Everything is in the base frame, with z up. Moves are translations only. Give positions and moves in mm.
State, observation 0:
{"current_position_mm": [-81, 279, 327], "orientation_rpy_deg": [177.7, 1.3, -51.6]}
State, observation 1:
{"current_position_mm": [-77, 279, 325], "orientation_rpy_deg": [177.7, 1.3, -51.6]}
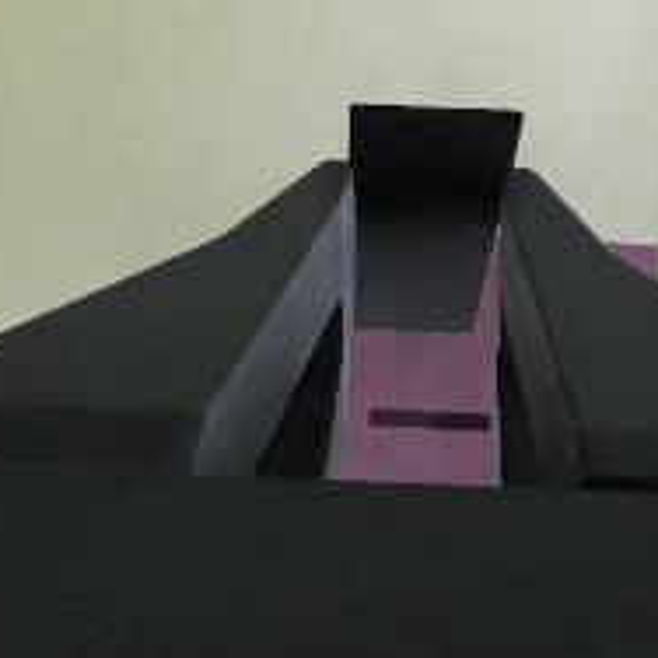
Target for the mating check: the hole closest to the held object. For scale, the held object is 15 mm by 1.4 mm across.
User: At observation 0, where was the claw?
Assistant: [-81, 279, 327]
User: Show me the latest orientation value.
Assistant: [177.7, 1.3, -51.6]
